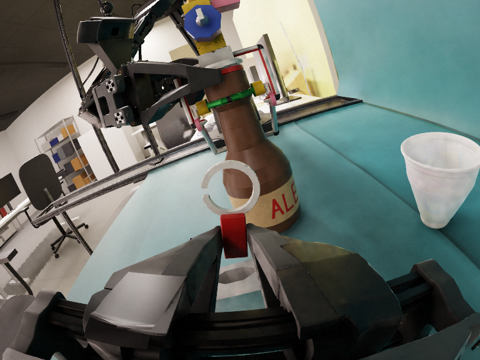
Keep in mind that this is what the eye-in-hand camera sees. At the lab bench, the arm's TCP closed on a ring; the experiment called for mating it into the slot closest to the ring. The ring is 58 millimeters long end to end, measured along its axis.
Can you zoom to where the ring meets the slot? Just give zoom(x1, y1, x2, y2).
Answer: zoom(120, 120, 330, 330)
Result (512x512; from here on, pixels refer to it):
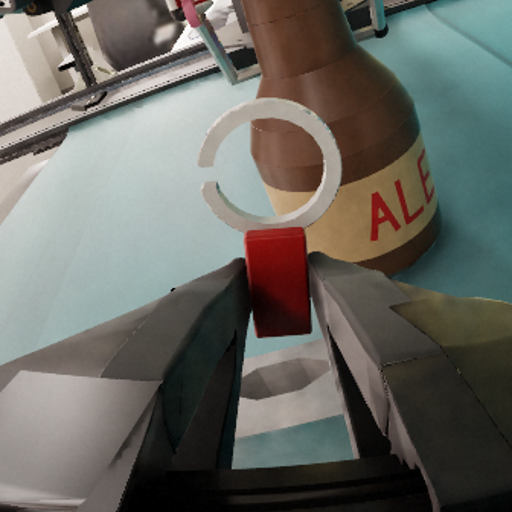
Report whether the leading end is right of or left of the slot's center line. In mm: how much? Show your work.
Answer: Leading end at (283, 325), slot at (278, 378)
Gap along the axis ≈ 18.6 mm
Pushed straight in, it lands at (306, 372)
Its miss has a component of 27.6 px right
Scale that way ≈ 3.66 px/mm
Offset = 27.6 / 3.66 = 7.5 mm
So: 7.5 mm right
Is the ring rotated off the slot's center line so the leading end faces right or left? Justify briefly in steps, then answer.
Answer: Leading end at (283, 325)
50 mm back along its center line: (266, 134)
If it were straight, that would be at (205, 155)
The difference has a component of 65.2 px right
At about 4.71 px/mm, that's 65.2 / 4.71 = 13.8 mm
Its top leans asin(13.8 / 50) = 16° that way, so its leading end points left
So: left
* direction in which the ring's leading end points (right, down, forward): [0.07, 0.95, 0.31]
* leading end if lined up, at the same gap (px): (253, 333)
